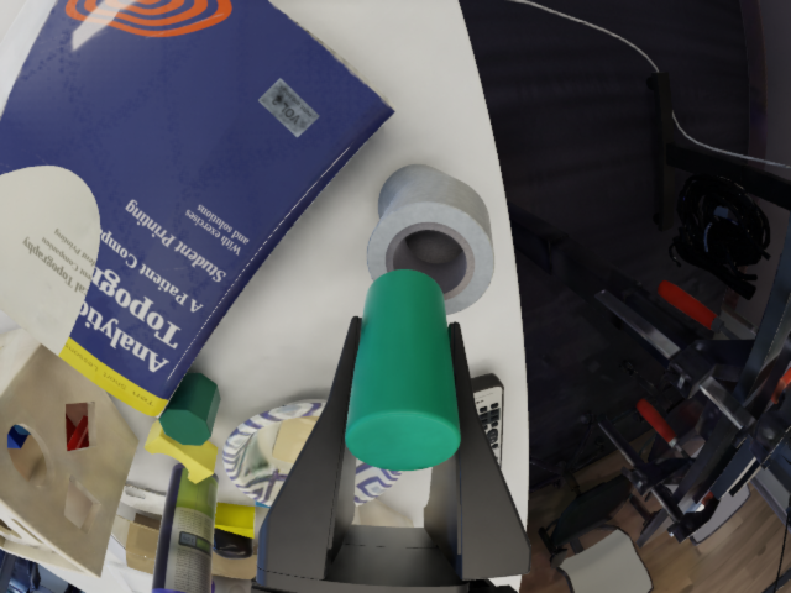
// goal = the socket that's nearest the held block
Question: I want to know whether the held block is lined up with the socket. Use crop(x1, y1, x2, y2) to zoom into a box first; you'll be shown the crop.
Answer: crop(200, 210, 550, 560)
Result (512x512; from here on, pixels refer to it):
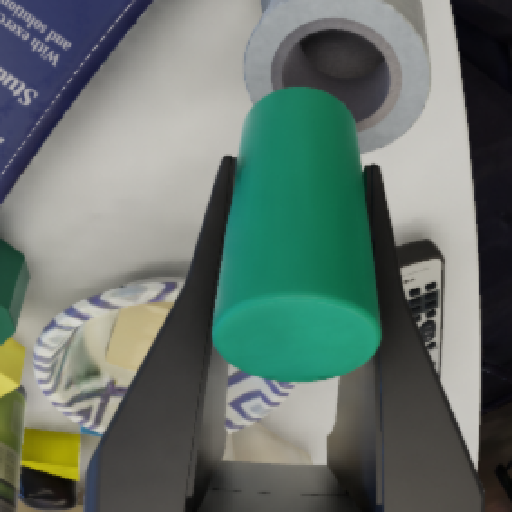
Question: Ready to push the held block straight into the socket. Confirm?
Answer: Not yet. Tilt the held block's back end 9 deg left, pivoting on its leading end. Move the held block 5.7 mm right and 5.7 mm to the near side. Then push it straight in.
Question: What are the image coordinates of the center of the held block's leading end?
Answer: (299, 134)
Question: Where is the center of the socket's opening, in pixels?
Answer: (335, 79)
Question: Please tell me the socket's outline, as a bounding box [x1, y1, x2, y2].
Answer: [282, 29, 390, 125]
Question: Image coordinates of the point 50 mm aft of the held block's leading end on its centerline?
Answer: (298, 294)
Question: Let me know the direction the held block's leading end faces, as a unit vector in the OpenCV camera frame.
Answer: [0.02, -0.57, 0.82]
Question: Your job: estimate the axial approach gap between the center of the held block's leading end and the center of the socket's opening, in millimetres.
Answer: 22.2 mm
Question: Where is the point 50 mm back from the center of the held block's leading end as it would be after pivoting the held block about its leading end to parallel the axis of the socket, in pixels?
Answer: (254, 286)
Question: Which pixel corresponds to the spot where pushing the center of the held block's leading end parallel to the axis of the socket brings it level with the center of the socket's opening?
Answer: (311, 91)
